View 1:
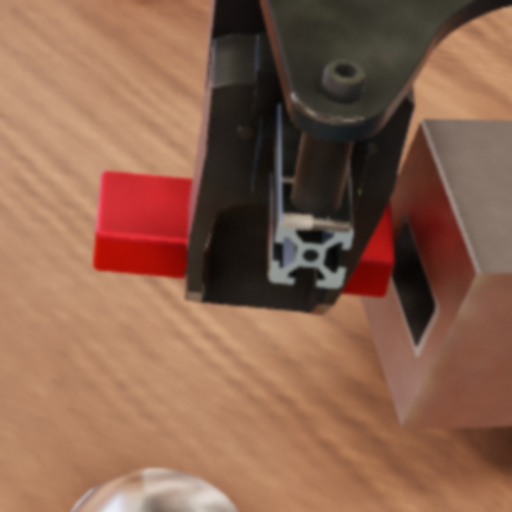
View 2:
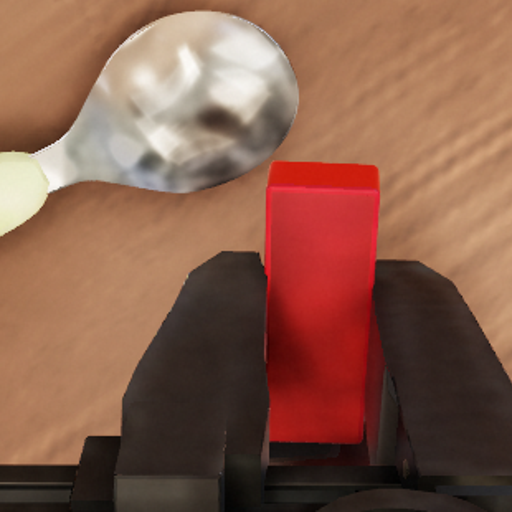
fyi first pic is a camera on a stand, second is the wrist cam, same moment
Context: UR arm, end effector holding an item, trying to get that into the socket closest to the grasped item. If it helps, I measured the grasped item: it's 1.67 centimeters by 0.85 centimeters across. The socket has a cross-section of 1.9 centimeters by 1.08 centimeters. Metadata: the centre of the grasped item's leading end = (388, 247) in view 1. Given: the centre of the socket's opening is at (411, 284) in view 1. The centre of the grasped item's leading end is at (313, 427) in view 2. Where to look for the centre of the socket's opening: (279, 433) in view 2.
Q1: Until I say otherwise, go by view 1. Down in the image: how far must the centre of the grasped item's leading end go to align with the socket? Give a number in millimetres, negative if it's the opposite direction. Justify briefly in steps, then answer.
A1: Leading end at (388, 247), socket at (411, 284)
Gap along the axis ≈ 2.6 mm
Pushed straight in, it lands at (403, 247)
Its miss has a component of 36.9 px up in the image
Scale that way ≈ 6.05 px/mm
Offset = 36.9 / 6.05 = 6.1 mm
Final answer: 6.1
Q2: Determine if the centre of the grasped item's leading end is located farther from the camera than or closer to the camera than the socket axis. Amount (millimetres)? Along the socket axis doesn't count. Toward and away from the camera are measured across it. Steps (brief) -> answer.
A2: View 1: leading end at (388, 247), socket at (411, 284)
View 2: leading end at (313, 427), socket at (279, 433)
Let g be the gap along the axis, d the offset away from view 1's camera, and s the offset downward in view 1
s ≈ -6.1 mm
In view 1 it looks 3.7 mm out along the axis: 0.92 g + 0.39 d = 3.7
In view 2 it looks 5.7 mm across the axis (right is positive): 0.89 d - 0.45 s = 5.7
Solving: g = 2.6 mm, d = 3.3 mm
Final answer: farther, 3.3 mm
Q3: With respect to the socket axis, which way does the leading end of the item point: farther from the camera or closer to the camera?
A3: closer
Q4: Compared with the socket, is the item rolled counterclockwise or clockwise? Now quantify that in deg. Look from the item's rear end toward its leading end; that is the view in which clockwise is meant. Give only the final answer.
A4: counterclockwise, 4 degrees
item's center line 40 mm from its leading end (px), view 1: (149, 224)
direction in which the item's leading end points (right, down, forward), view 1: [0.99, 0.09, 0.05]
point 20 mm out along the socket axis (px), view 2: (251, 350)
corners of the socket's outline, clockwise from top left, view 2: (231, 413), (335, 405), (330, 453), (220, 462)
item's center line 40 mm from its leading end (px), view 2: (322, 225)
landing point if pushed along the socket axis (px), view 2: (316, 437)
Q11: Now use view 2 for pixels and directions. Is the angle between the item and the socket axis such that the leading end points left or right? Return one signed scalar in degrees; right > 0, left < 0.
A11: -15
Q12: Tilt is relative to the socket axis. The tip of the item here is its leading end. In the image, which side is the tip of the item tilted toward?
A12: Left
